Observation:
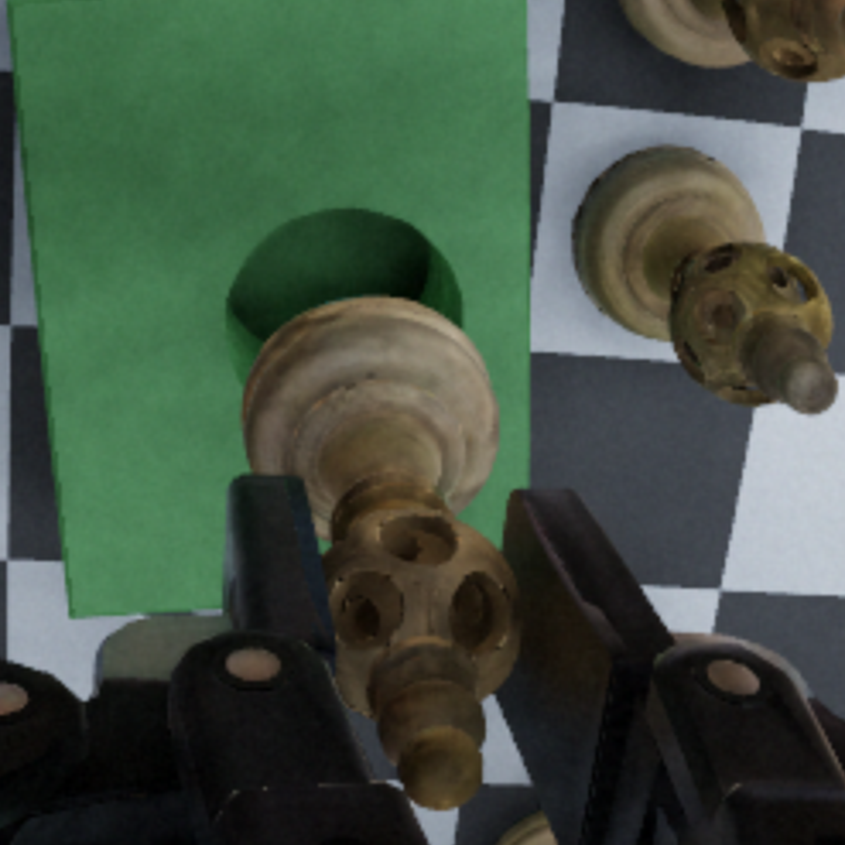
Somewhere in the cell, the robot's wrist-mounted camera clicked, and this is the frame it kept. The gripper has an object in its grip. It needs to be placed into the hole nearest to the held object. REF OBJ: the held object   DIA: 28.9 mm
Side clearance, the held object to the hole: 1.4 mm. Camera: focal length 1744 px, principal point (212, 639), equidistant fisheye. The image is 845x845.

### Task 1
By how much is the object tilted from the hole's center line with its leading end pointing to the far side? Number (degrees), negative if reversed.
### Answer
-8
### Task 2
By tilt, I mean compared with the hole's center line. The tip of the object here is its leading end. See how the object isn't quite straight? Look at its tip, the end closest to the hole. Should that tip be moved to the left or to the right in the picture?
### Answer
Left
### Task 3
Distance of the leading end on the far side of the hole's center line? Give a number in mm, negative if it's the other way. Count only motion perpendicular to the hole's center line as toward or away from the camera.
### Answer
-0.2
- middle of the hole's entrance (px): (345, 324)
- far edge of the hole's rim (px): (378, 431)
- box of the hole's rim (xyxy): [224, 208, 463, 436]
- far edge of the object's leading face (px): (397, 504)
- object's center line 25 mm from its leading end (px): (387, 519)
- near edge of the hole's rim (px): (309, 212)
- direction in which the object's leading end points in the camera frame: [-0.02, -0.59, 0.81]
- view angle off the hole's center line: 18°
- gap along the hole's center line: 30.7 mm
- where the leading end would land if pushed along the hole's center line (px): (341, 323)
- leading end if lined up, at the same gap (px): (369, 403)
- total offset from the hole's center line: 0.5 mm
